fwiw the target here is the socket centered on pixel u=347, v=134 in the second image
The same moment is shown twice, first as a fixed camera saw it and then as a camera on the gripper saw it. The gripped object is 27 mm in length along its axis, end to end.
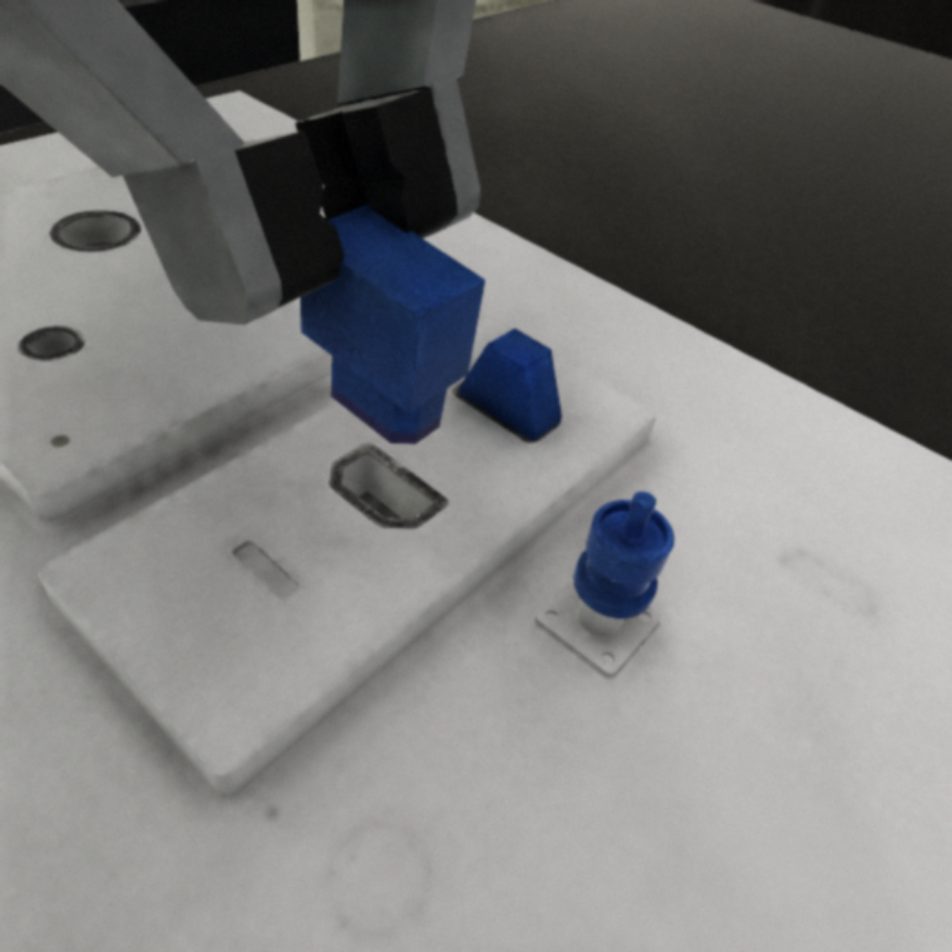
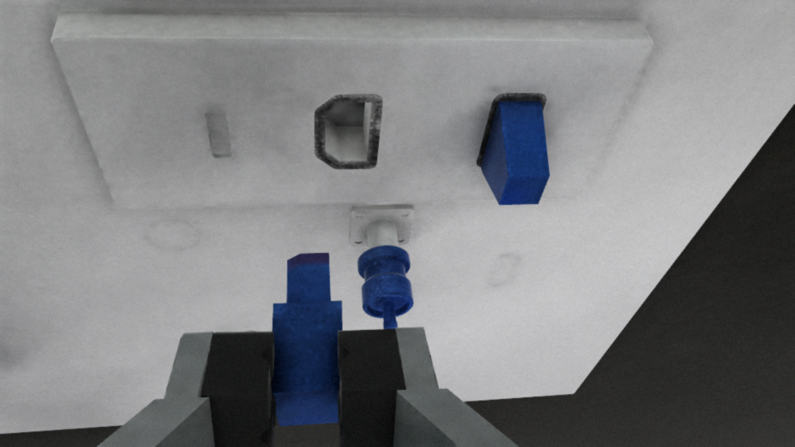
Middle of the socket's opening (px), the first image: [382, 487]
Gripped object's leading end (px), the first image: [379, 407]
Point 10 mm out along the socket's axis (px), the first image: [383, 450]
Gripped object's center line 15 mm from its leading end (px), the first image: [387, 330]
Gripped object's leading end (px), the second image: [309, 273]
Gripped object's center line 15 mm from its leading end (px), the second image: [311, 344]
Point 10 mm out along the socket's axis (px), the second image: [350, 168]
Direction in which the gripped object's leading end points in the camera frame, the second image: [-0.09, -0.85, 0.52]
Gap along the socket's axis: 31 mm
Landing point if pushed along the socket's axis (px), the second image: [305, 159]
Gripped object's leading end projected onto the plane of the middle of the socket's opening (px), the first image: [376, 537]
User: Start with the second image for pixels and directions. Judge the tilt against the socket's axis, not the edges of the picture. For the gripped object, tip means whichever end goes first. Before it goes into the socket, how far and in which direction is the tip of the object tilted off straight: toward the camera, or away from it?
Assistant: 5° toward the camera
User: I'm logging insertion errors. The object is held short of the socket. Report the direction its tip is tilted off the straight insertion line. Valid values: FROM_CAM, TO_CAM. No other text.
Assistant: TO_CAM
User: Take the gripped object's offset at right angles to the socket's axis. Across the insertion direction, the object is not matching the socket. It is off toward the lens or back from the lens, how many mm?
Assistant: Back from the lens, 8 mm.
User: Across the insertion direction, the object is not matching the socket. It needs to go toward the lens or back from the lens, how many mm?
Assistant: Toward the lens, 8 mm.
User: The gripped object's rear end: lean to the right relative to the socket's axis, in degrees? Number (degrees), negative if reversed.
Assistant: -1
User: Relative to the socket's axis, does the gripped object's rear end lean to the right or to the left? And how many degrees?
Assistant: Left, 1°
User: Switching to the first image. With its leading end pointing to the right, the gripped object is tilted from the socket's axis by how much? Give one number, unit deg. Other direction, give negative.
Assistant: -3
